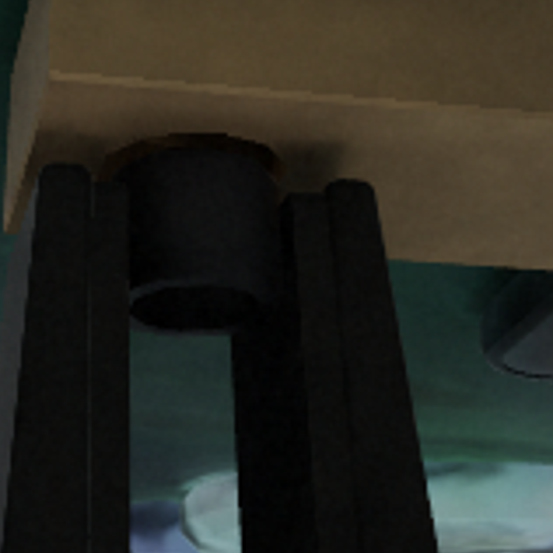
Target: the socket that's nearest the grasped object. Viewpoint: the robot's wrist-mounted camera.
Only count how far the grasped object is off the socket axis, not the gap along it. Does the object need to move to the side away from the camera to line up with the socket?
Yes
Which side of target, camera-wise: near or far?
Near.
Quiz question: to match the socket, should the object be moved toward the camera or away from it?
Away from it
